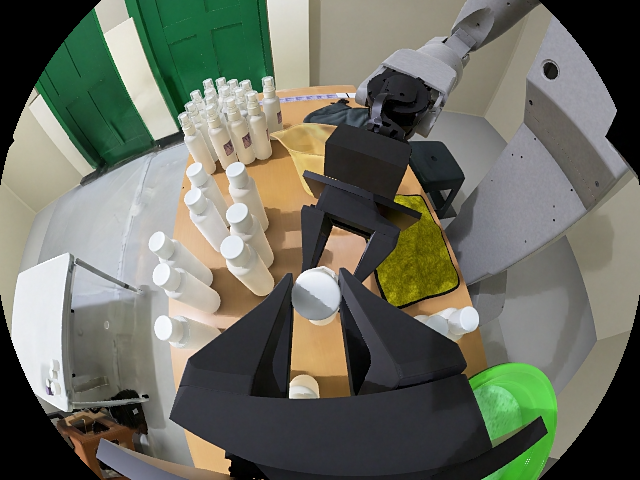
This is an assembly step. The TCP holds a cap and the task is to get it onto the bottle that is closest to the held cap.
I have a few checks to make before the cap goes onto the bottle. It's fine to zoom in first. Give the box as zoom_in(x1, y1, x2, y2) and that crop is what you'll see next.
zoom_in(270, 240, 370, 340)
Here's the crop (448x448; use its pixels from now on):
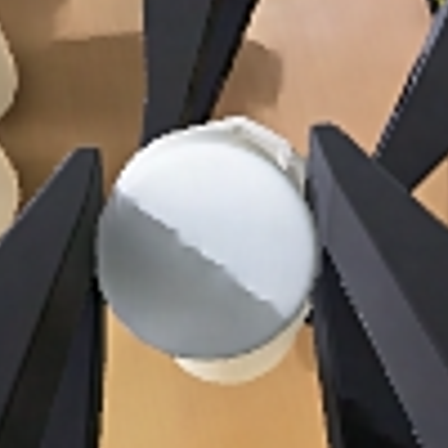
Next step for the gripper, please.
Tilt the cap's tail end 22.9° toward the top of the picture, pivoting on its lower end. Shift the cap 3.8 mm to the right and 8.2 mm toward the top of the picture. Then push it straight on.
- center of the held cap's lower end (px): x=204, y=223
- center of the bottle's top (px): x=232, y=181
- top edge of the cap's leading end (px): x=205, y=127
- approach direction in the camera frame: [-0.01, 0.45, 0.89]
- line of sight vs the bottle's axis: 16.4°
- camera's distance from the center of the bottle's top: 14.2 cm
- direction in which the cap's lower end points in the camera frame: [-0.03, 0.07, 1.00]
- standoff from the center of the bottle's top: 8.2 mm
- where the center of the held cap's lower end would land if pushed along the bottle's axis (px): x=205, y=238
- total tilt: 23.0°
